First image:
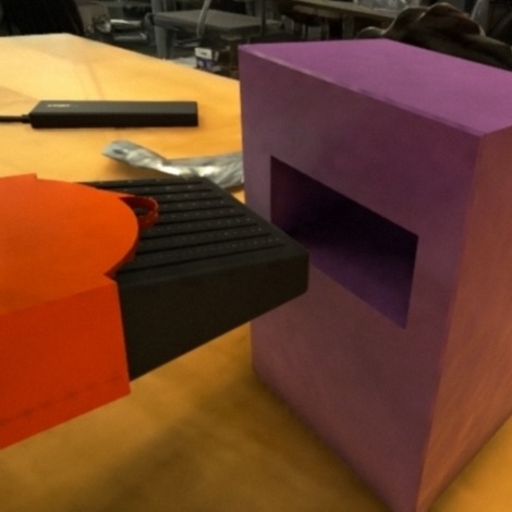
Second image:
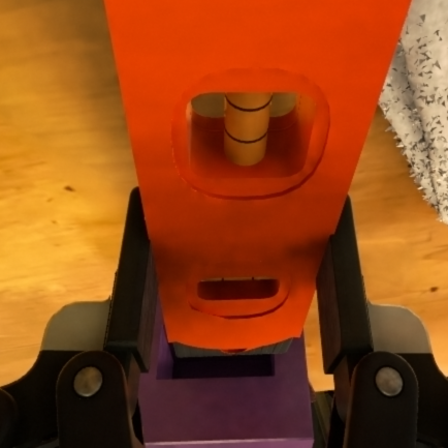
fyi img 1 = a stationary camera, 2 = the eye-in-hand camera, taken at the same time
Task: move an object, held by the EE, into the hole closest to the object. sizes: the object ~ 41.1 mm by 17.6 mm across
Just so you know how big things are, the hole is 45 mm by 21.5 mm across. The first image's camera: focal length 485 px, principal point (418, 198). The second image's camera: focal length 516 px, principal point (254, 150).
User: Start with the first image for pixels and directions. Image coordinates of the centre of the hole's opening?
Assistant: (332, 235)

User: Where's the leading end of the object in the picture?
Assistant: (253, 226)

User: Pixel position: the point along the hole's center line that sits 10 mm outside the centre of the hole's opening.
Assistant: (292, 252)

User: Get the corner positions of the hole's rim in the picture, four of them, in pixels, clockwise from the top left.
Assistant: (269, 154), (418, 236), (405, 330), (270, 235)

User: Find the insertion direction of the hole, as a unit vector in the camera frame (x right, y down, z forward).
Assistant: [0.65, -0.26, 0.71]

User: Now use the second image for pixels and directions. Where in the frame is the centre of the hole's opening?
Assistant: (216, 349)

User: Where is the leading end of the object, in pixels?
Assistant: (231, 344)

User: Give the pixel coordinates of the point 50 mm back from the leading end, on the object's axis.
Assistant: (235, 281)

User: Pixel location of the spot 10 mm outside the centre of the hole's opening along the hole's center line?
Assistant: (215, 338)

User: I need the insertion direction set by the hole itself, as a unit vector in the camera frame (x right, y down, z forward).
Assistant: [0.01, 0.69, 0.73]

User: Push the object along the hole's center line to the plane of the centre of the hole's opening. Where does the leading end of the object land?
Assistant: (233, 360)

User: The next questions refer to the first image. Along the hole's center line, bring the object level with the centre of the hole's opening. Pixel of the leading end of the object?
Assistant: (313, 206)

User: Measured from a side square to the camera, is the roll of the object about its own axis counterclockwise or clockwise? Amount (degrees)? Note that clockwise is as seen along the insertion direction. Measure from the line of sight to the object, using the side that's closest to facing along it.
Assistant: clockwise, 30°

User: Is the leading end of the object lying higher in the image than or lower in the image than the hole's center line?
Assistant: higher

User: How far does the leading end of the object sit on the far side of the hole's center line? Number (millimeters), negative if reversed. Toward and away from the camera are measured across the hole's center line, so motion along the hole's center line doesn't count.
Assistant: 2.5

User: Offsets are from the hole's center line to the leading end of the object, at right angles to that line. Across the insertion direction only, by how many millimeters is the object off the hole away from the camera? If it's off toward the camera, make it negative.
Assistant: +2.5 mm

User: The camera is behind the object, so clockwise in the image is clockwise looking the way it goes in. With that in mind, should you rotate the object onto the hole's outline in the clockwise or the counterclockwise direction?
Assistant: Rotate it in the clockwise direction.

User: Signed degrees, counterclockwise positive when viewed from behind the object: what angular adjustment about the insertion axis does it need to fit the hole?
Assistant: -2

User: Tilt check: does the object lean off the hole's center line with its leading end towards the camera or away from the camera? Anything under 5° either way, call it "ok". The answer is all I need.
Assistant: ok

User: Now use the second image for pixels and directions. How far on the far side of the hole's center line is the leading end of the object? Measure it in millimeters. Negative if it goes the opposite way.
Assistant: -5.2

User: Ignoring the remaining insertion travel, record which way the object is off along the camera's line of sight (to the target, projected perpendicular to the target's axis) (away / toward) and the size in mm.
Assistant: Toward, 5.2 mm
